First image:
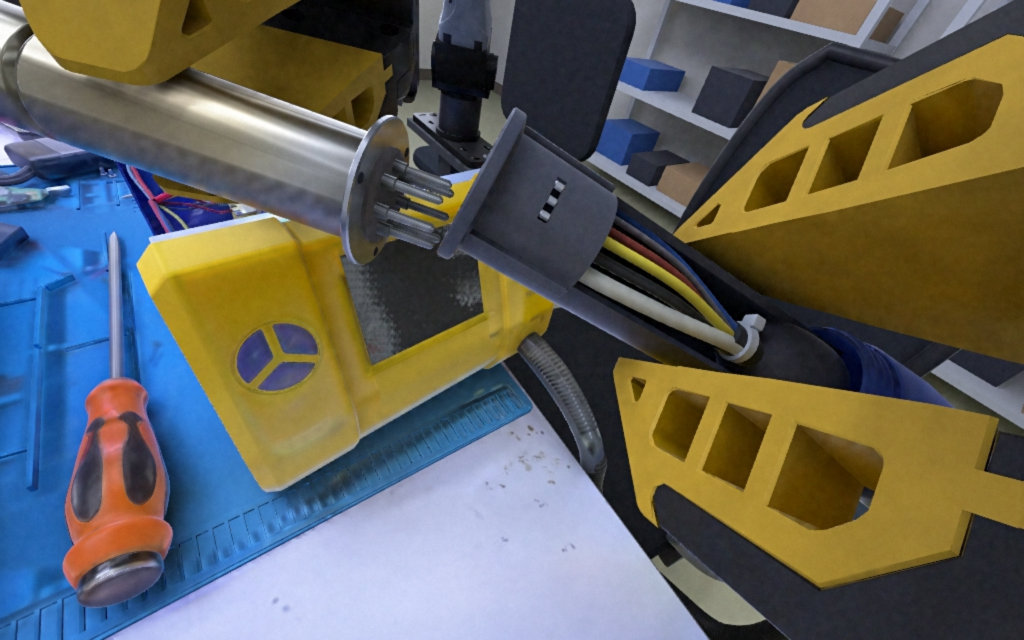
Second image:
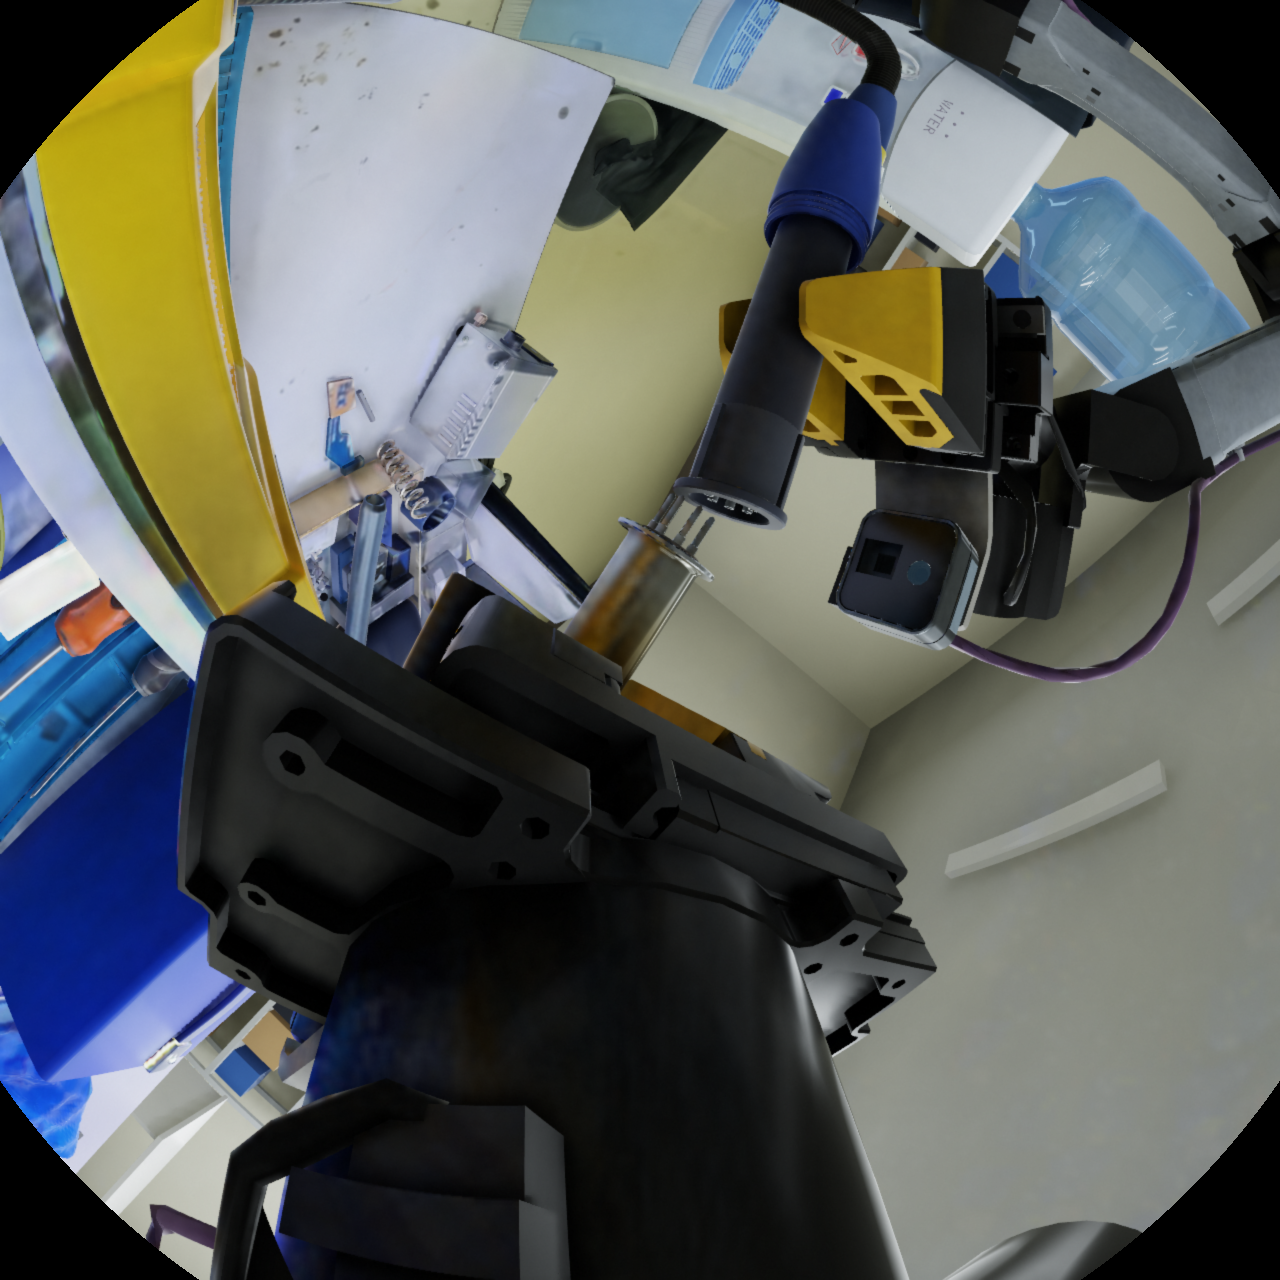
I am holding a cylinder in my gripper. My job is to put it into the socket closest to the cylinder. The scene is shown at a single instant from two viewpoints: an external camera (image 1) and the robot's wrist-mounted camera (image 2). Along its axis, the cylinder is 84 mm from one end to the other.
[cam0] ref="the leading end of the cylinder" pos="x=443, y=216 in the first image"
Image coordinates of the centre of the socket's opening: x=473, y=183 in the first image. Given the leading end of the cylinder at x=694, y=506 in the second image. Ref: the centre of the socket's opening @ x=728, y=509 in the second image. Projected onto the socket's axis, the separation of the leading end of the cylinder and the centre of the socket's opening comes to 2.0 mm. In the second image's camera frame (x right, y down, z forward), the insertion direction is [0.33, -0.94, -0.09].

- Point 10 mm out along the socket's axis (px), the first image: x=425, y=154
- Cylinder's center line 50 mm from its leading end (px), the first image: x=192, y=128
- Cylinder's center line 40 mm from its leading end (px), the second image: x=609, y=636
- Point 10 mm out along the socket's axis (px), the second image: x=715, y=545
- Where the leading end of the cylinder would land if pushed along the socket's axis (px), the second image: x=696, y=499
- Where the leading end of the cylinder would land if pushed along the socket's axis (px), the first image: x=453, y=222
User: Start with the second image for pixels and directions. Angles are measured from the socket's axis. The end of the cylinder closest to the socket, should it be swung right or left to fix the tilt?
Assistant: It should be swung left.
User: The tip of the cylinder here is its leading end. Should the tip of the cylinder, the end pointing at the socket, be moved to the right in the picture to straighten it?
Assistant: No
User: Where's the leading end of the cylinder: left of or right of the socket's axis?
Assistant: Left
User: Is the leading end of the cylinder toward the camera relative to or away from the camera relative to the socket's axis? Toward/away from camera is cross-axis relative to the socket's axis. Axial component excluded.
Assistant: Away
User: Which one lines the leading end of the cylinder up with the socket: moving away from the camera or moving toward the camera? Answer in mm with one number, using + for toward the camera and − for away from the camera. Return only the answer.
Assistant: 2.3
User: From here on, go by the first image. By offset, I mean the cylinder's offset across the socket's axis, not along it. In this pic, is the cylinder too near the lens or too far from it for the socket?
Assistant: Too far
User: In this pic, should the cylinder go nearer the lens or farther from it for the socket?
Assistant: Nearer
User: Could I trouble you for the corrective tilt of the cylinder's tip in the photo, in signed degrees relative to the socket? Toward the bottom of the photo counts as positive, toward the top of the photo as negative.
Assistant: +11°
